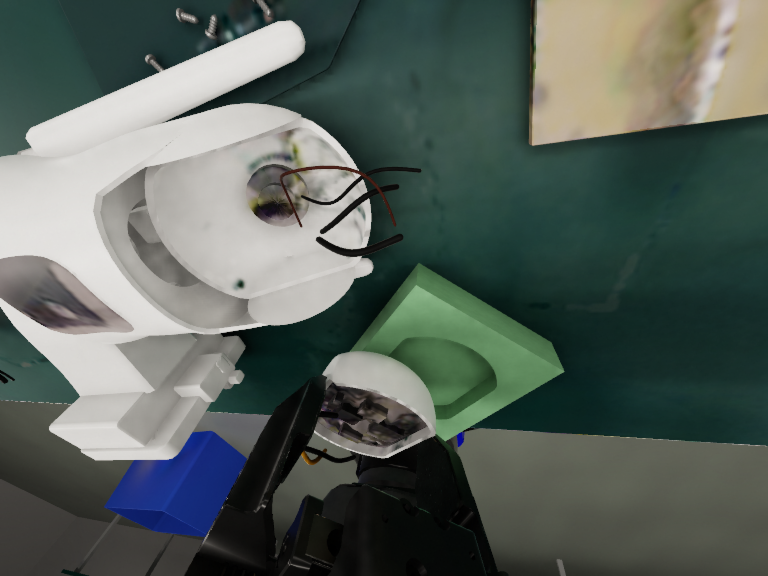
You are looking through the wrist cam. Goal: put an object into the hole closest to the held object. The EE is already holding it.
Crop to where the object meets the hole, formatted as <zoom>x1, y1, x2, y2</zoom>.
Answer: <zoom>180, 226, 530, 576</zoom>
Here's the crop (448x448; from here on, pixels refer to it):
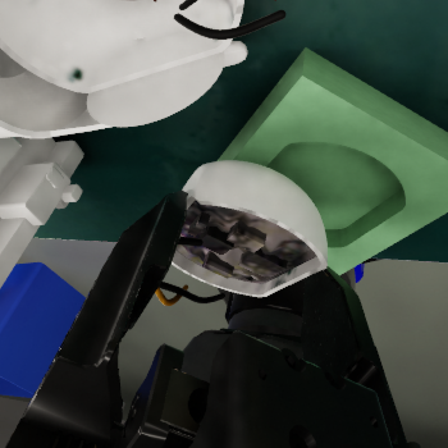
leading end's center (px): x=249, y=198
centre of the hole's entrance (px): x=319, y=201
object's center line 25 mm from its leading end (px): x=235, y=247
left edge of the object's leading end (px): x=190, y=186
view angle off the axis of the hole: 53°
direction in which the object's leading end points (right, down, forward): [0.21, -0.62, 0.76]
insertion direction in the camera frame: [0.16, -0.56, 0.81]
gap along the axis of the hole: 5.9 mm
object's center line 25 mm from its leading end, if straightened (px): x=238, y=246
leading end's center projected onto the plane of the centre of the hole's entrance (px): x=251, y=189
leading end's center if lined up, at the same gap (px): x=318, y=211
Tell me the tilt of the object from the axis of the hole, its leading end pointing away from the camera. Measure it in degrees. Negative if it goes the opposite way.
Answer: -4
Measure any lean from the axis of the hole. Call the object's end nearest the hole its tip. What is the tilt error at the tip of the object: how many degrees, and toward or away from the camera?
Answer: 4° toward the camera
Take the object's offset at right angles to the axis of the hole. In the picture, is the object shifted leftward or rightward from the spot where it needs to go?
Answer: It's shifted leftward.
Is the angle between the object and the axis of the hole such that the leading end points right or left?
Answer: right
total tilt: 5°
